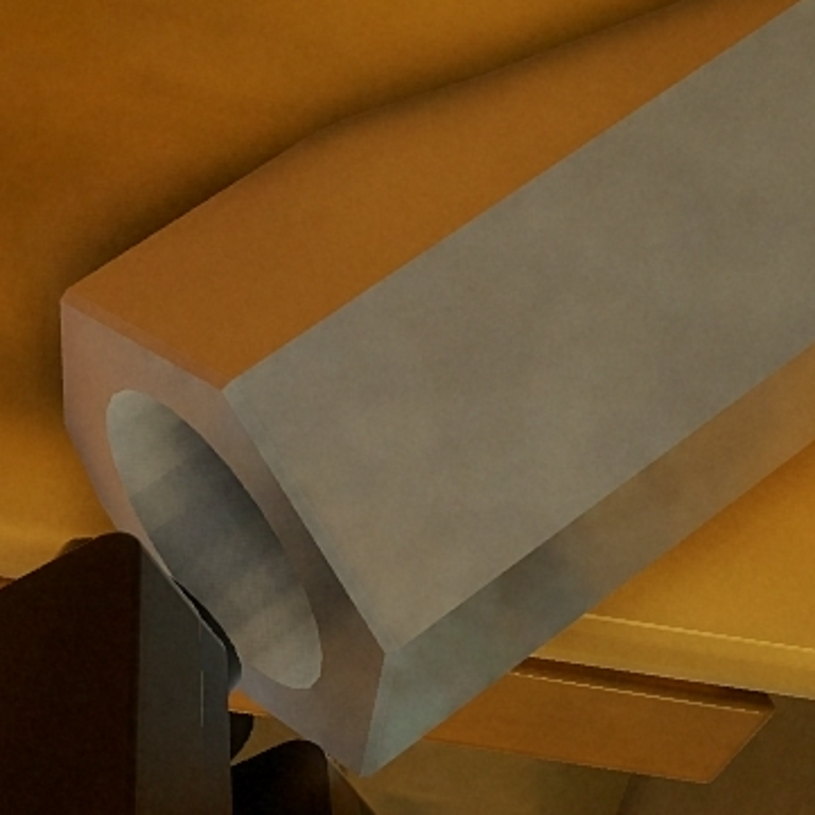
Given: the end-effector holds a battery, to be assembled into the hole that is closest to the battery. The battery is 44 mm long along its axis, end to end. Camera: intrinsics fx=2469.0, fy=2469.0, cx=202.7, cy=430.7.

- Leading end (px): [154, 610]
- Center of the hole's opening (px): [211, 541]
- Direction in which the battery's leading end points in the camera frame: [0.55, -0.71, 0.44]
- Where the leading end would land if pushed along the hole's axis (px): [217, 566]
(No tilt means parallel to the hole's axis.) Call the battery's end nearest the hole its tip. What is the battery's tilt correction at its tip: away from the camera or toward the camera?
The tip needs 7° toward the camera.
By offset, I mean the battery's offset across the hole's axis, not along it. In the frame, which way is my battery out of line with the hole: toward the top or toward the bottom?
bottom
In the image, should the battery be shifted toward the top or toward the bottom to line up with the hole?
Toward the top
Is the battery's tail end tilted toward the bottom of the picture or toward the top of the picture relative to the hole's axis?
Down
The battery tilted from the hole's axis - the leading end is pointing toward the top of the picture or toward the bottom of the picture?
Up
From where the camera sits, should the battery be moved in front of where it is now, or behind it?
in front
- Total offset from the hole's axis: 1.7 mm
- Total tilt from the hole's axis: 18°
